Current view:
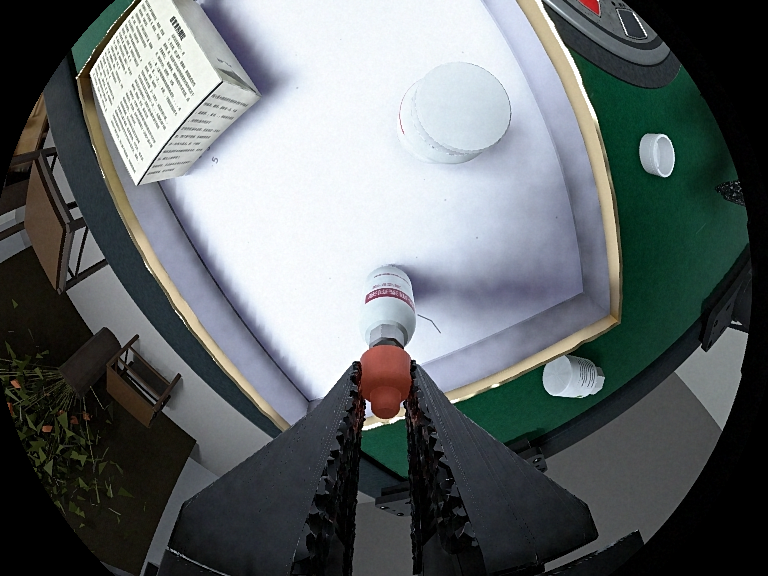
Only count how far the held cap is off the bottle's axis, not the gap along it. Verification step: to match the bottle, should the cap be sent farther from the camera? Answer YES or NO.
YES
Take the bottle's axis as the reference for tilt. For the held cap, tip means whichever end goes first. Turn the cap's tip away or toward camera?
away
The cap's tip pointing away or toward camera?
toward
